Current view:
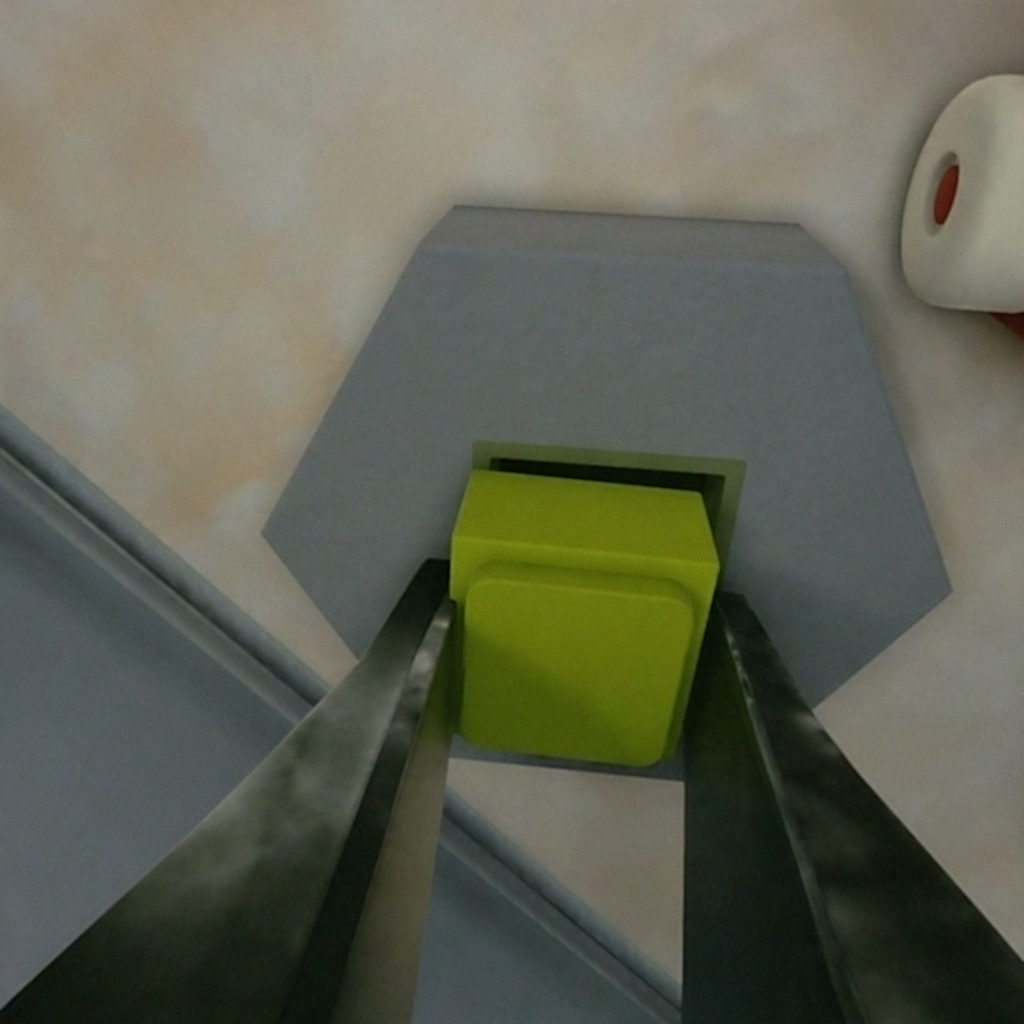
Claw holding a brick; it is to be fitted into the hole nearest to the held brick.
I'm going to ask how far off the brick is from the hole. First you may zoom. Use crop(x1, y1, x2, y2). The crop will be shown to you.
crop(330, 400, 800, 870)
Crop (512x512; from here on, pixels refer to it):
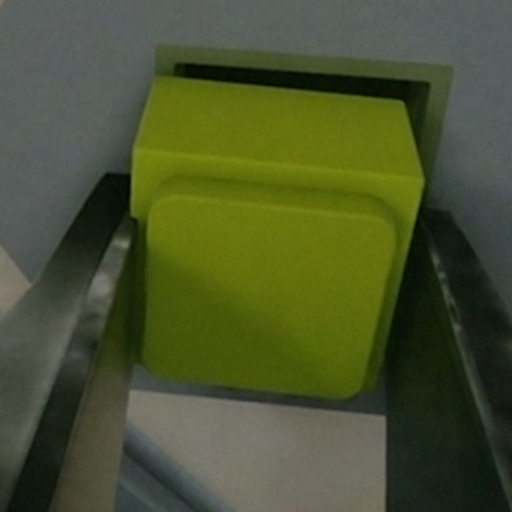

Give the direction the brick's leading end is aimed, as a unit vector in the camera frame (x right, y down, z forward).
[0.09, -0.47, 0.88]

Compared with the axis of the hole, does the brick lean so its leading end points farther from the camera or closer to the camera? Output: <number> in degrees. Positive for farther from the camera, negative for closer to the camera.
2

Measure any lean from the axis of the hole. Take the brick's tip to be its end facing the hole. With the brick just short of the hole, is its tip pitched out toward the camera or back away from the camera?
Back away from the camera

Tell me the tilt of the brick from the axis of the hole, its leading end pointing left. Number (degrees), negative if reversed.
1

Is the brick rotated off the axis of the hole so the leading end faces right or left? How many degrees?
Left, 1°

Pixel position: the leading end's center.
(265, 191)

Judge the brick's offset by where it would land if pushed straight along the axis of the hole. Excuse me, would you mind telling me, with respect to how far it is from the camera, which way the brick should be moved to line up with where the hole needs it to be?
Nearer the camera

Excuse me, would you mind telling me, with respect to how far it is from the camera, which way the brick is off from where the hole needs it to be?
Too far from the camera

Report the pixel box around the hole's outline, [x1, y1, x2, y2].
[169, 62, 431, 281]

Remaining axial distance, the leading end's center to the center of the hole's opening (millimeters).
1 mm

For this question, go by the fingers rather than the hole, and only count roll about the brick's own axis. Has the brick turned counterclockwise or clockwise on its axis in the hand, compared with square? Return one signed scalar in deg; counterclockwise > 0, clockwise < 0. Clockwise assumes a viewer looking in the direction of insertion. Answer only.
-1

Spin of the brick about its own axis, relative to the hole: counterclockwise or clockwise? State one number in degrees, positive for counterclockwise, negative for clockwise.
-2

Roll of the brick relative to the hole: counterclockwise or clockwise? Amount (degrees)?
Clockwise, 2°

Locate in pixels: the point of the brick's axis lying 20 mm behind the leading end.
(262, 284)

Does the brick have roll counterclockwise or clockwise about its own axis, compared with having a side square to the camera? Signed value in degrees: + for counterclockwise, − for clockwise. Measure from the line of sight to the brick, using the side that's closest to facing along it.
-4

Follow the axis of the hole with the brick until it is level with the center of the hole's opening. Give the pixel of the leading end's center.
(266, 187)

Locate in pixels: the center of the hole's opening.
(290, 178)

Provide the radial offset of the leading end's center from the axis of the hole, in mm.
4 mm
